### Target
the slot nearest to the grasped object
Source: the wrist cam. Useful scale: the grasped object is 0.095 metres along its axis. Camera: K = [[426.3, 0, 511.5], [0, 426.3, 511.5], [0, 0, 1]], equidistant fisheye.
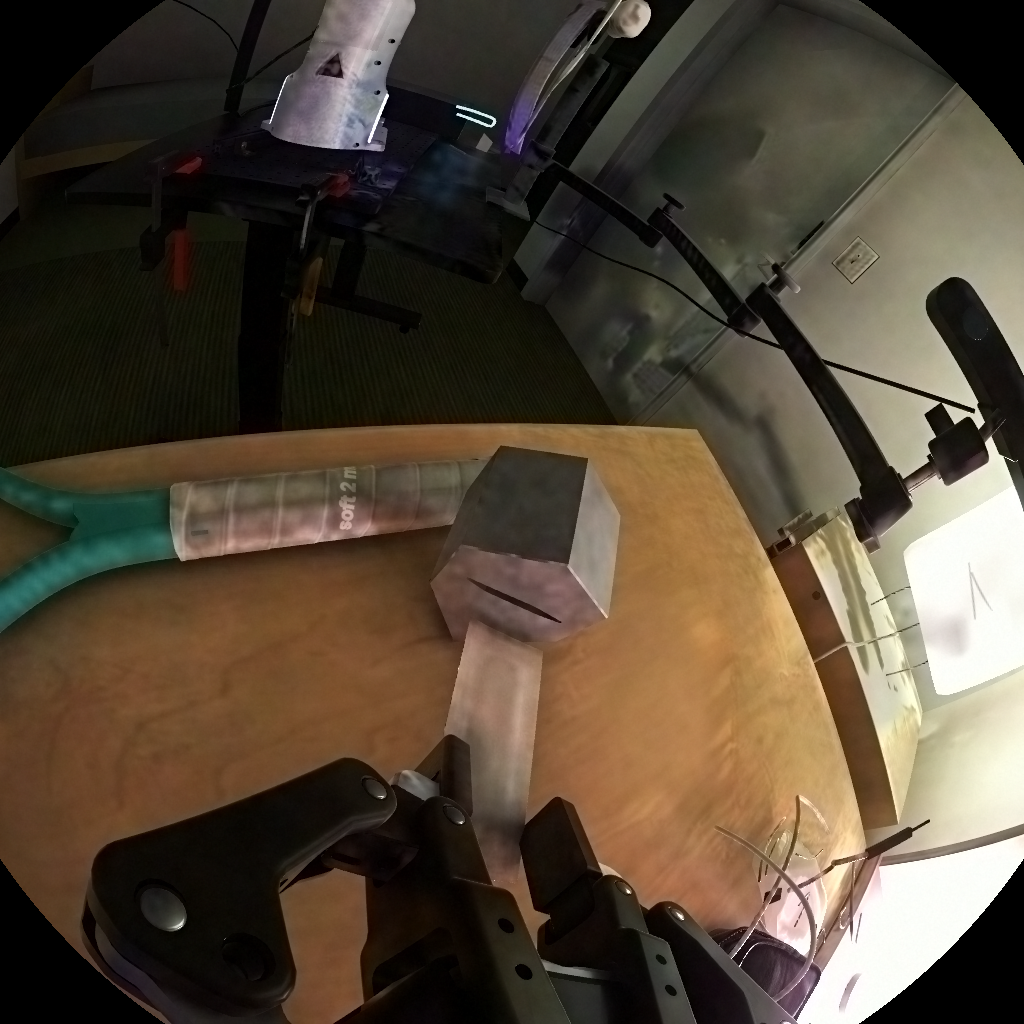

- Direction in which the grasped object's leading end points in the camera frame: [0.12, -0.62, 0.78]
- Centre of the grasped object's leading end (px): (507, 635)
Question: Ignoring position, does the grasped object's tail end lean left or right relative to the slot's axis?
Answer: Right
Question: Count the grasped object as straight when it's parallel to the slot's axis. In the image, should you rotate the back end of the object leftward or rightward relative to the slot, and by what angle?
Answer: Leftward, 5.3°
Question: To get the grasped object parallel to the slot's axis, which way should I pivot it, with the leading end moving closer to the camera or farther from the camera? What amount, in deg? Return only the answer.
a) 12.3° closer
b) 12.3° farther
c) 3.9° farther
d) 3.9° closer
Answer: a
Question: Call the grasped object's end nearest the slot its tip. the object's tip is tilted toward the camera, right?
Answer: no
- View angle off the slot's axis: 62.8°
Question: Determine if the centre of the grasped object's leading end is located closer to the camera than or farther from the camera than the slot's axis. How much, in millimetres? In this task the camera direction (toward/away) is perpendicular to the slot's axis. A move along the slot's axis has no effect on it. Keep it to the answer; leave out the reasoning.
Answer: 26.2 mm farther
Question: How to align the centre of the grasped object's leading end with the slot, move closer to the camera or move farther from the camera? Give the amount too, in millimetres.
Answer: 26.2 mm closer
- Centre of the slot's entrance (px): (515, 601)
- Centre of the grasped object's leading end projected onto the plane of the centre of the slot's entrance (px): (509, 629)
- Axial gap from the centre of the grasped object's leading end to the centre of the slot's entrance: 2.5 mm
